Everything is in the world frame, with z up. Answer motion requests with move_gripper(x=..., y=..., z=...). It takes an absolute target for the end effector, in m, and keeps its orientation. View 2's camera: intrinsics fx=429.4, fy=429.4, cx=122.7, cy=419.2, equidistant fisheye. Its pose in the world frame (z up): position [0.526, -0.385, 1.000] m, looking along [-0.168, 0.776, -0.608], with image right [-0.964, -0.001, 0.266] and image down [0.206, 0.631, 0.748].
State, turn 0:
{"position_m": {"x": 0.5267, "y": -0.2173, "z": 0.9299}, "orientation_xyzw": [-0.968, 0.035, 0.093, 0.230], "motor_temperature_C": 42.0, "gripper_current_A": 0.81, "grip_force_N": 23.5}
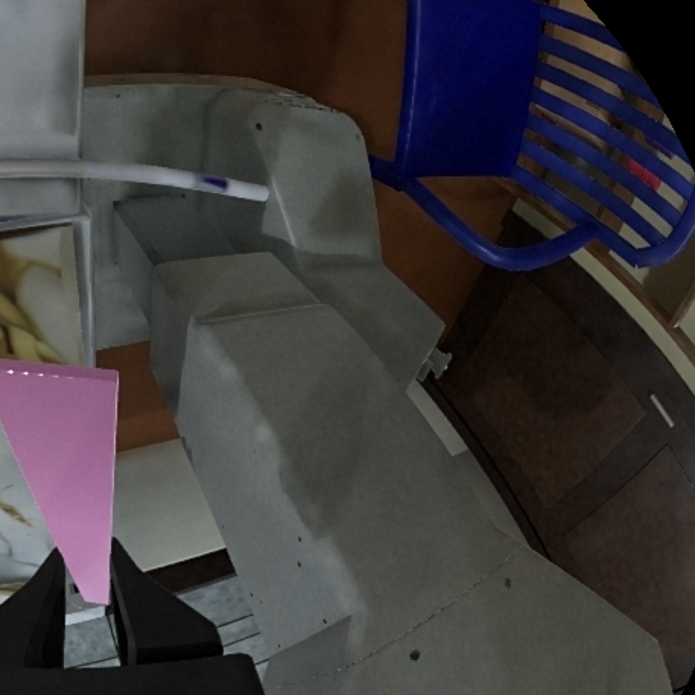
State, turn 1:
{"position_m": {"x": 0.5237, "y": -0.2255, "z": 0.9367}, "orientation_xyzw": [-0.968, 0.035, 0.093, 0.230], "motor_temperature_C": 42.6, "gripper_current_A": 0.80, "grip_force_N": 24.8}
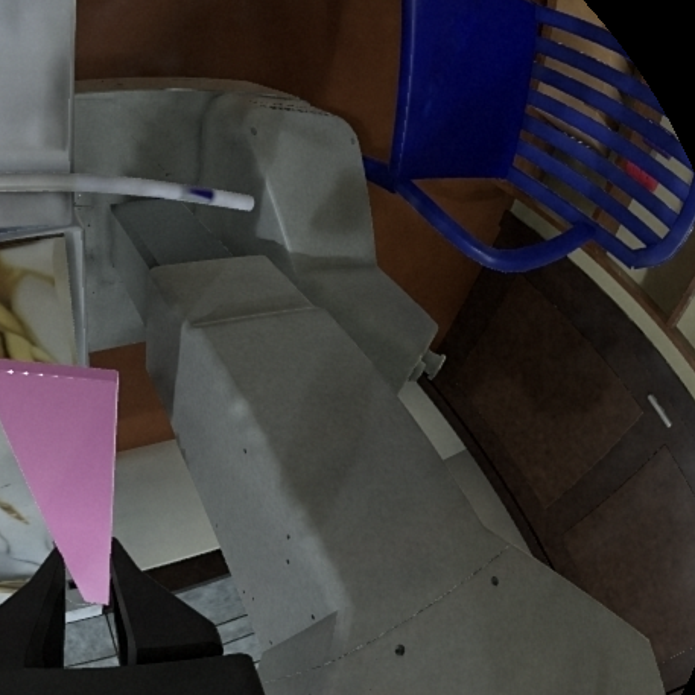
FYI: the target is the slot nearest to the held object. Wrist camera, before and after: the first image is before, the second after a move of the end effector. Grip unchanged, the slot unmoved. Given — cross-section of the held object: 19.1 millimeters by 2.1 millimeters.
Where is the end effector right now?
{"x": 0.5237, "y": -0.2255, "z": 0.9367}

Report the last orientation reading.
[-0.968, 0.035, 0.093, 0.230]
